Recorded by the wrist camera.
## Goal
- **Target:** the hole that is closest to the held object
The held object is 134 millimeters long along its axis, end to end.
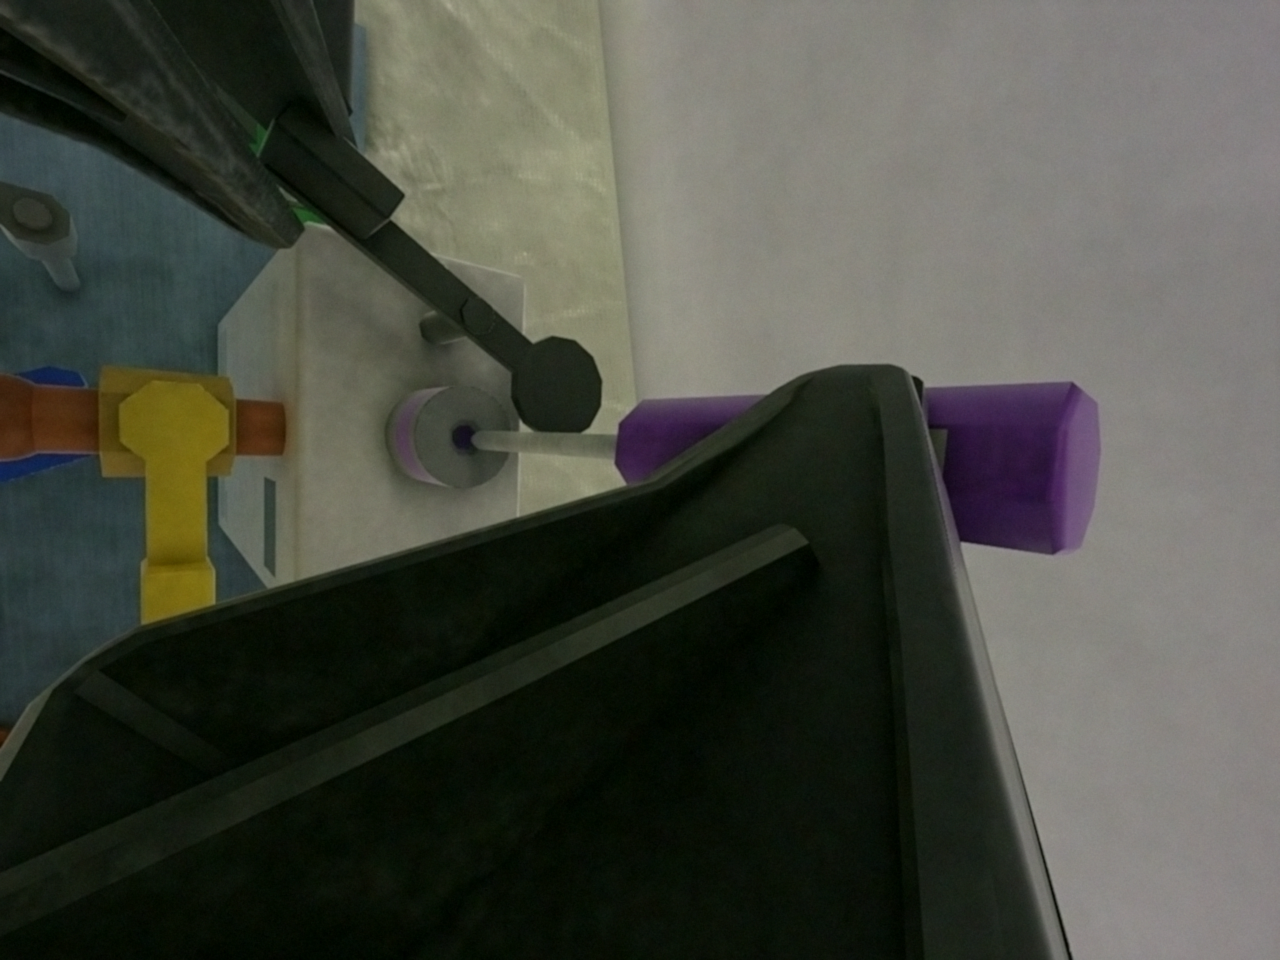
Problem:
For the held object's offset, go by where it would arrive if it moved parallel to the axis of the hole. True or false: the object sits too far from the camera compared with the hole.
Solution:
True
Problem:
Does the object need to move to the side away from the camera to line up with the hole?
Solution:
No
